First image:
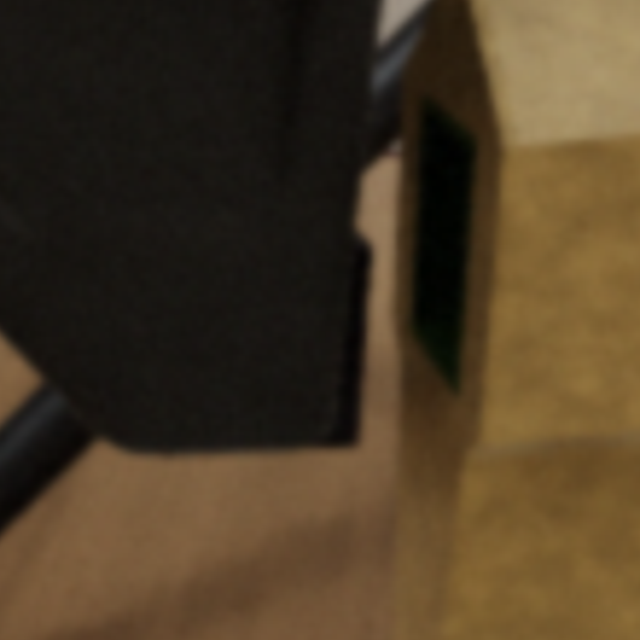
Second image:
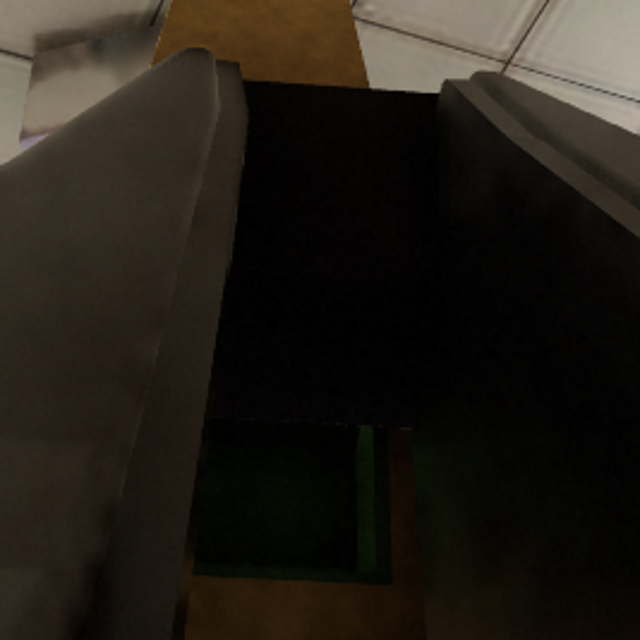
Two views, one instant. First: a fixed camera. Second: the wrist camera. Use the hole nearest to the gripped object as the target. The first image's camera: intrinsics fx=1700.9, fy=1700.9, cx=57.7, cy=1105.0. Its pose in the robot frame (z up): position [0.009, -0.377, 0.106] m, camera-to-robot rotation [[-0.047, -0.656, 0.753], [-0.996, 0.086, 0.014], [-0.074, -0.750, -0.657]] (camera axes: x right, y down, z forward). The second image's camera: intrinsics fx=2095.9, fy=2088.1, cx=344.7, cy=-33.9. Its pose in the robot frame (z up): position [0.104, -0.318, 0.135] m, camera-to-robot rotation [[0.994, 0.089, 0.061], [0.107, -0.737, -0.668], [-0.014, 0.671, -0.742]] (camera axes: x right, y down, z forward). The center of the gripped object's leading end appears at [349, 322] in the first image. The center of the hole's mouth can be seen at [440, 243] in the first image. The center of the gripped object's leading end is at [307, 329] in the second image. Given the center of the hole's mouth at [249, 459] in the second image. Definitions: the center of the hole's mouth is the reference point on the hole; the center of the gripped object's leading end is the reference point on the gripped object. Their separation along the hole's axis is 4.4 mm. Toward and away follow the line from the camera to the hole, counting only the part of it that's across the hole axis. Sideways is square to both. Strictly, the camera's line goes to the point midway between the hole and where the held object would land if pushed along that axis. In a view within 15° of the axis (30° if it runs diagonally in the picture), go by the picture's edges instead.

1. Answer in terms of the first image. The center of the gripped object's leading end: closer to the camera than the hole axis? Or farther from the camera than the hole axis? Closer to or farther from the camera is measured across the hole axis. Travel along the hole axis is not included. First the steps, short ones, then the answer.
The first image: leading end at [349, 322], hole at [440, 243]
The second image: leading end at [307, 329], hole at [249, 459]
Let g be the gap along the axis, d the offset away from the first image's camera, and s the offset downward in the first image
s ≈ 3.5 mm
In the first image it looks 5.0 mm out along the axis: 0.98 g + 0.22 d = 5.0
In the second image it looks 1.9 mm across the axis (right is positive): 0.94 d - 0.34 s = 1.9
Solving: g = 4.4 mm, d = 3.3 mm
=> farther
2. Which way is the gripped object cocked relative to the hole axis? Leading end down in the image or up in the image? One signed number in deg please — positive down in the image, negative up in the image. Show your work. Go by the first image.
Leading end at [349, 322]
10 mm back along its center line: [174, 332]
If it were straight, that would be at [174, 339]
The difference has a component of 6.9 px up in the image
At about 19.26 px/mm, that's 6.9 / 19.26 = 0.4 mm
Its tail end leans asin(0.4 / 10) = 2° that way, so its leading end points down in the image
=> 2
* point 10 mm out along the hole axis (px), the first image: [255, 260]
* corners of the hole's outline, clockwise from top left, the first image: [424, 107], [473, 151], [456, 382], [412, 321]
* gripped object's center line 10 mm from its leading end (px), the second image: [331, 192]
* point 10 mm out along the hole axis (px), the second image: [267, 324]
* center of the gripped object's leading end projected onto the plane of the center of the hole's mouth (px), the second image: [299, 386]
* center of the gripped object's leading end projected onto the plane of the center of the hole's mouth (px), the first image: [426, 315]
